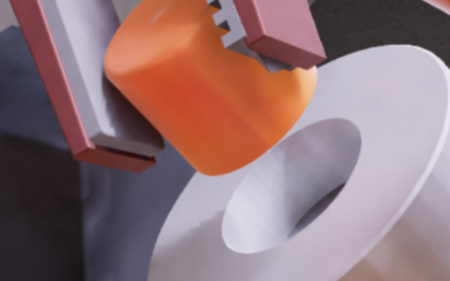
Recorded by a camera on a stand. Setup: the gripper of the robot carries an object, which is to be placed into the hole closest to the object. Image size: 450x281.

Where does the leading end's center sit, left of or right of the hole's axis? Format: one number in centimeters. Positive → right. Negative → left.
0.38
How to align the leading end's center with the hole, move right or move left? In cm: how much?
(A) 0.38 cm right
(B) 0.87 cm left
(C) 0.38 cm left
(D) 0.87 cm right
C
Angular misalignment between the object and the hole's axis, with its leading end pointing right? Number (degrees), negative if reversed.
0
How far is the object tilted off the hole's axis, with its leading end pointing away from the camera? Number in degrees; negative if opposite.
1
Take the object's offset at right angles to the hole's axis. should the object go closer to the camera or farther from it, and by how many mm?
farther from the camera, 5.2 mm
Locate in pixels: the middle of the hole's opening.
(289, 184)
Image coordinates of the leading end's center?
(253, 115)
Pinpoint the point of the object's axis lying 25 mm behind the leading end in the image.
(160, 16)
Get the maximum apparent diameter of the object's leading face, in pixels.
159 px
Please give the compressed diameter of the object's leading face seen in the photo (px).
70 px
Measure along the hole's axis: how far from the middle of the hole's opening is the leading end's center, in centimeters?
1.71 cm
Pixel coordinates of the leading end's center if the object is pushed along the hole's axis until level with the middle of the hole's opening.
(314, 179)
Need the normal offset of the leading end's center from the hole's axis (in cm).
0.64 cm
